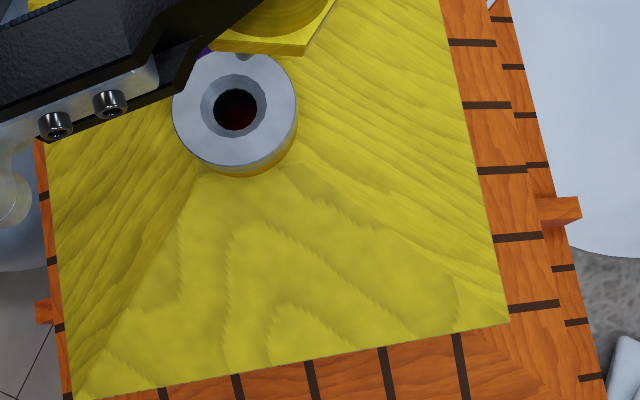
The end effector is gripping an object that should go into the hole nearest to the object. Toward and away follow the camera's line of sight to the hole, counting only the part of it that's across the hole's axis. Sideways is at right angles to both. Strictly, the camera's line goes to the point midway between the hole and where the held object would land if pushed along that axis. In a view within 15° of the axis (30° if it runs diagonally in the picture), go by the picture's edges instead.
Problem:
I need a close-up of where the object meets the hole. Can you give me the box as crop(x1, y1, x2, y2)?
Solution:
crop(160, 0, 380, 220)
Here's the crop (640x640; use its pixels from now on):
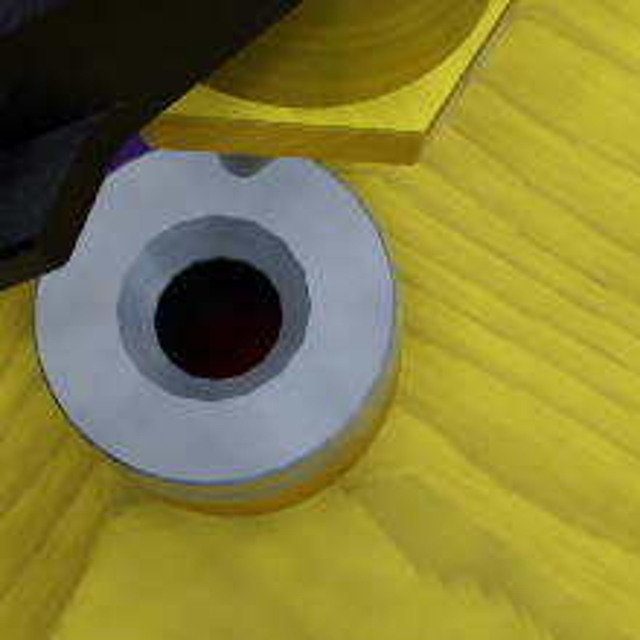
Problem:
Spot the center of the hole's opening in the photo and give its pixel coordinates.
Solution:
(213, 307)
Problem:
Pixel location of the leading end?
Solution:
(242, 155)
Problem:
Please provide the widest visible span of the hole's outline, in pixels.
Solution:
180 px
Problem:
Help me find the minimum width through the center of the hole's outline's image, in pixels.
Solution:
168 px
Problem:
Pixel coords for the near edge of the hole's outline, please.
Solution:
(246, 387)
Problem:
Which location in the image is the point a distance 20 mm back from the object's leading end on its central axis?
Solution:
(267, 38)
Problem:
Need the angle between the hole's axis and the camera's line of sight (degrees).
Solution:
21°
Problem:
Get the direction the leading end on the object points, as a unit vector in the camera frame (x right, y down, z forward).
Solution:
[-0.16, 0.27, 0.95]
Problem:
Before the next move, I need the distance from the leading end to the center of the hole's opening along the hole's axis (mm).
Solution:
15 mm
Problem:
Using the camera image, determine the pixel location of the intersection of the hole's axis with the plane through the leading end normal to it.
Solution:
(182, 242)
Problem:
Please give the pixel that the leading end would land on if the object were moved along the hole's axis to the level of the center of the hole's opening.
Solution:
(269, 226)
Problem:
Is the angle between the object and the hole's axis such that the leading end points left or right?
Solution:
Left
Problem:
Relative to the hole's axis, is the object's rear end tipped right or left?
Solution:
Right
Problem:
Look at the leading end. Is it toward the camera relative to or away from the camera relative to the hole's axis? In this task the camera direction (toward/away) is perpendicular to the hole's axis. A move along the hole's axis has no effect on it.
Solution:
Away
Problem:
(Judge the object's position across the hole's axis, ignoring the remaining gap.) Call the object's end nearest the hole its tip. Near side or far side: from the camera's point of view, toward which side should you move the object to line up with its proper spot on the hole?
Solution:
Near side
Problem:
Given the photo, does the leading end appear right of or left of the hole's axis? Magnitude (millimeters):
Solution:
Right, 7 mm
